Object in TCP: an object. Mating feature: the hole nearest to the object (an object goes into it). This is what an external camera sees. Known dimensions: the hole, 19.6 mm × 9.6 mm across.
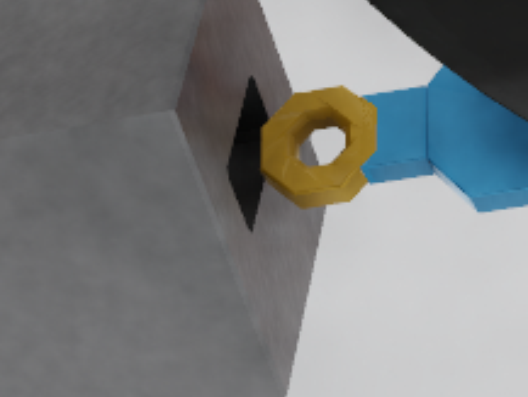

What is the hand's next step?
Twist the object 22° clockwise, as seen from its tail end. Then push it straight in.
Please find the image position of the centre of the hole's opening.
[251, 152]
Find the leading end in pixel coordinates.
[264, 156]
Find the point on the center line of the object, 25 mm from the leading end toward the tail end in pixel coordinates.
[473, 122]
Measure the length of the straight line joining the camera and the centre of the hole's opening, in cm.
38.6 cm
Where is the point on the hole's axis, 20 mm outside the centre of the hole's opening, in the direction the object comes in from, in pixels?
[416, 125]
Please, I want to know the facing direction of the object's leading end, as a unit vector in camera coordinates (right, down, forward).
[-0.97, 0.15, 0.21]
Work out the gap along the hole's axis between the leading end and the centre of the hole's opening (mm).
1.5 mm
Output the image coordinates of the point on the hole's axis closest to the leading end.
[263, 150]
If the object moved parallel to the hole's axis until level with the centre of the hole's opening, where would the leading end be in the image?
[252, 158]
